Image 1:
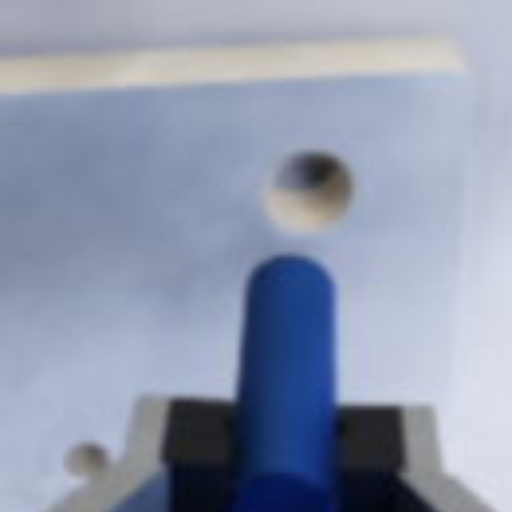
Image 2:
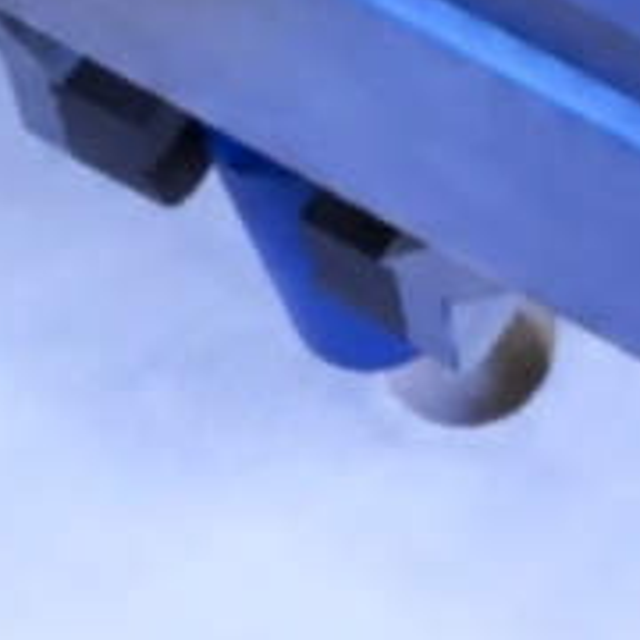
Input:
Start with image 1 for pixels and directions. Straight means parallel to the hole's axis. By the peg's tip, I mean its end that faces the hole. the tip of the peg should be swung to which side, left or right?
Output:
left
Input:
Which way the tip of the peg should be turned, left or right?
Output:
It should be turned to the left.
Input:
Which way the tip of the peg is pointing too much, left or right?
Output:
It points too much to the right.
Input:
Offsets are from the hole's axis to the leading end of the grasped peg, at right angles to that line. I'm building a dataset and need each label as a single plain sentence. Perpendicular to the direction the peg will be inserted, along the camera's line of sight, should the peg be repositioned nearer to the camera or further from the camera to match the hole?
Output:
It should be repositioned nearer to the camera.
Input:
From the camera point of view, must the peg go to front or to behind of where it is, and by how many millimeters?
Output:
To front, 4.1 mm
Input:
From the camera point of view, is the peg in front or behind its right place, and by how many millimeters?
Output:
Behind, 4.1 mm
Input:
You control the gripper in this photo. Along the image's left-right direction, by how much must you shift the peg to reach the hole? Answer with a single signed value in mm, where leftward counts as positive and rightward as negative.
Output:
-7.4 mm
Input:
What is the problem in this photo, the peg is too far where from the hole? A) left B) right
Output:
A
